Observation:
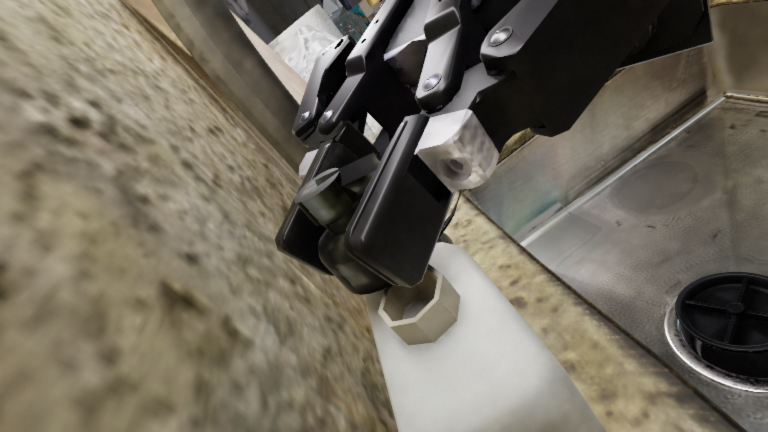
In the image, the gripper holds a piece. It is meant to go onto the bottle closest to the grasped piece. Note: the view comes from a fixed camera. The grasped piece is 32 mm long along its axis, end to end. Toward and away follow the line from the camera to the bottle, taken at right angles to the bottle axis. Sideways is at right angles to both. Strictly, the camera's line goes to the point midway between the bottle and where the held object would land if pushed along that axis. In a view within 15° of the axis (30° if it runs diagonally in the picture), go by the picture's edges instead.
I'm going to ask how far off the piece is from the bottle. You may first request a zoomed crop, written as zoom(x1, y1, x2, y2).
zoom(190, 100, 440, 350)
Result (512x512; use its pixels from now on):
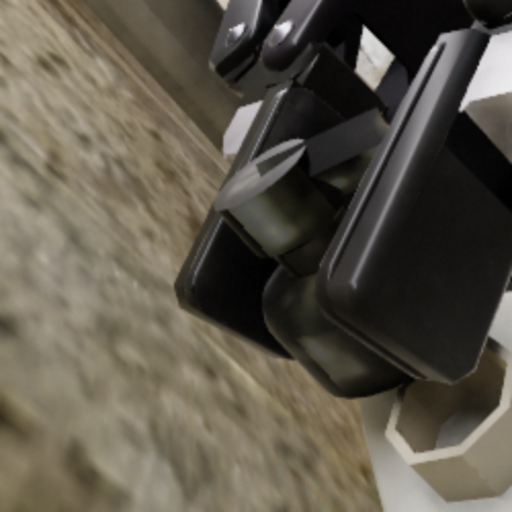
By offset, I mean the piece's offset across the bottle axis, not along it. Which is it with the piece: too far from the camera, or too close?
Too far from the camera, 14.7 mm.
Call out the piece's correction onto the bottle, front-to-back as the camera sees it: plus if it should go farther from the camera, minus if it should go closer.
-14.7 mm
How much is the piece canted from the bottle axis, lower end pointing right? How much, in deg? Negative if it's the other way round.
-1
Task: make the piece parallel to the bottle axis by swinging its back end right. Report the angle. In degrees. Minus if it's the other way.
-1
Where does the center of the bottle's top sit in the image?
(450, 396)
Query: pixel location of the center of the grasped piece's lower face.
(395, 335)
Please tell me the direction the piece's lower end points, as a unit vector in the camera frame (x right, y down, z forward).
[0.56, 0.71, 0.43]
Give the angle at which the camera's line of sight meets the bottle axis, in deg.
53°
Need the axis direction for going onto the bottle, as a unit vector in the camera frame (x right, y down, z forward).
[0.57, 0.69, 0.44]
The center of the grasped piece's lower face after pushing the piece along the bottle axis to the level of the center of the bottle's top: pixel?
(407, 348)
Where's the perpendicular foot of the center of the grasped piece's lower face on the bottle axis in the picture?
(436, 382)
